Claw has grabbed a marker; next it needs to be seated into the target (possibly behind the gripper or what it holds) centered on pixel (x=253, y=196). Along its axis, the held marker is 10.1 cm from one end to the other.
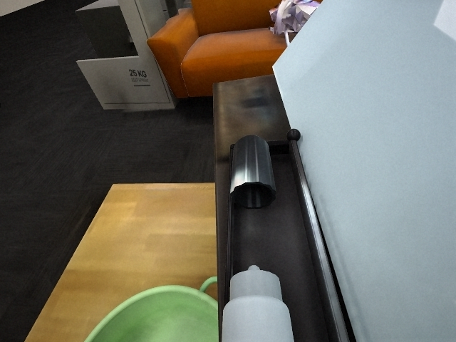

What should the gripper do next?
Swing the marker's back end 7° farther from the camera, pivoting on its leading end. Move the marker 0.1 cm right and 0.3 cm farther from the camera. Then guide it straight in.

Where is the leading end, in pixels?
[253, 266]

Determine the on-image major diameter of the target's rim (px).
39 px

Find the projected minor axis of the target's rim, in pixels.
24 px

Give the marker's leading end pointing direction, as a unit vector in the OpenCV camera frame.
[0.03, -0.63, 0.77]

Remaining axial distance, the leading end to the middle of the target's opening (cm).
2.9 cm

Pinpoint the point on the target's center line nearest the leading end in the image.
[256, 269]

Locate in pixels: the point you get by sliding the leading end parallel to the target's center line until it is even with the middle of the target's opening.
[250, 191]
